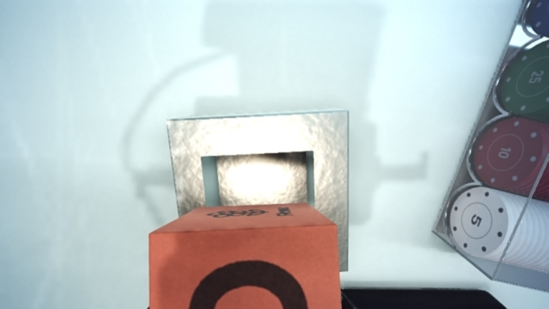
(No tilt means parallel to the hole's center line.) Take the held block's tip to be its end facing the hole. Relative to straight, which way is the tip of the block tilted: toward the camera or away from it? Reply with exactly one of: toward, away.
away

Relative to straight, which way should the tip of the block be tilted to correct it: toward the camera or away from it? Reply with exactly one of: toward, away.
toward

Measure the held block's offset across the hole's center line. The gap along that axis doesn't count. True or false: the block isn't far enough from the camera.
False
